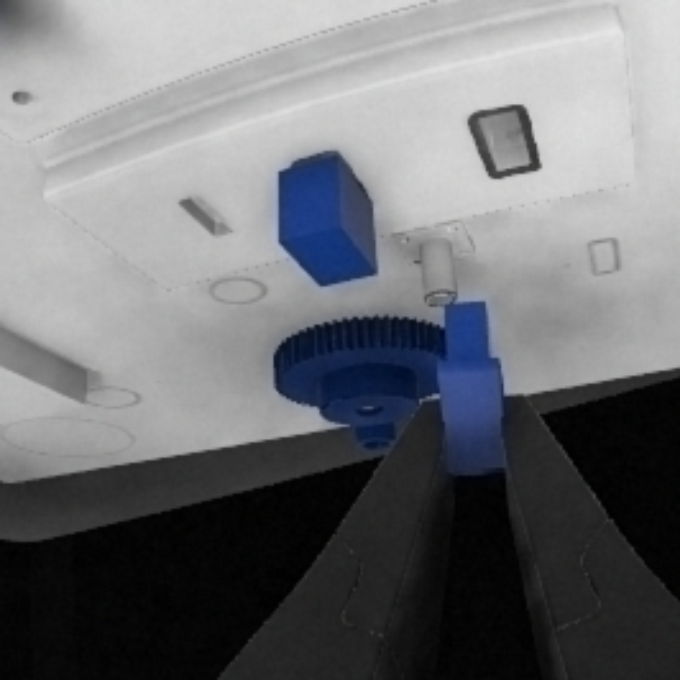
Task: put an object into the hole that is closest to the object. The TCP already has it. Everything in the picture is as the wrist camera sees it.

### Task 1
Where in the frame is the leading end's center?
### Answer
(468, 318)

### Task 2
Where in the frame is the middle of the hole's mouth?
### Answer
(506, 143)

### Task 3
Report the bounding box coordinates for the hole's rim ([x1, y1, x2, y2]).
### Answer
[476, 110, 532, 174]

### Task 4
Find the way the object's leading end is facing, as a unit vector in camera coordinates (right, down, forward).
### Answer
[-0.06, -0.98, 0.19]

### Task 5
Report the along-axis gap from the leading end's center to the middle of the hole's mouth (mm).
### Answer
35.9 mm

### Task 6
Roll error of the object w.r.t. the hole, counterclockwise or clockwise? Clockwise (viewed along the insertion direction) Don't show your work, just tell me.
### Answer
Clockwise

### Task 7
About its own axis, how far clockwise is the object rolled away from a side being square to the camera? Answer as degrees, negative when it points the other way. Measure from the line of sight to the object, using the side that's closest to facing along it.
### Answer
-3.3

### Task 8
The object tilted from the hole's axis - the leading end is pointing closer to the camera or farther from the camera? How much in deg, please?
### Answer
Closer, 7.3°

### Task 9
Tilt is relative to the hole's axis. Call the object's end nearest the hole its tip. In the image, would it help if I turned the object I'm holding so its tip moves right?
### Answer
No

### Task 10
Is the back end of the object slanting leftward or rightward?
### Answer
It slants leftward.

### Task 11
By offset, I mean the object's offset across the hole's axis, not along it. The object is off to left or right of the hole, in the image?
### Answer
Left

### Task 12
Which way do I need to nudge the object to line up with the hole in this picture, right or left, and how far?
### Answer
Right, 11.5 mm
